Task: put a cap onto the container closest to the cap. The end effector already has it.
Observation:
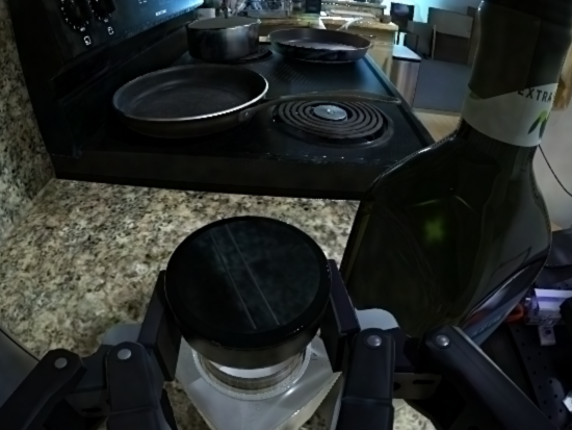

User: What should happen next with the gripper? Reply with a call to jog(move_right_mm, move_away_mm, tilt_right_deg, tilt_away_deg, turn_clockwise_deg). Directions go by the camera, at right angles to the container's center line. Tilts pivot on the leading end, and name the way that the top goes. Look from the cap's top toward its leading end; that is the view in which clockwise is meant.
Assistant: jog(0.2, 0.9, 0, -1, 0)
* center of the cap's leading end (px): (248,301)
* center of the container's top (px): (250,328)
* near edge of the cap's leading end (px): (252,370)
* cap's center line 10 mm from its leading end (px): (248,286)
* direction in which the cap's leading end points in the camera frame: [0.01, 0.84, 0.54]
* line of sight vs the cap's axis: 32.8°
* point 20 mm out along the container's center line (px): (249,305)
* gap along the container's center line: 23.9 mm
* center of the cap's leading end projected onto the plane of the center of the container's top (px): (250,330)
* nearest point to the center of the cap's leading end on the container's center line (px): (249,299)
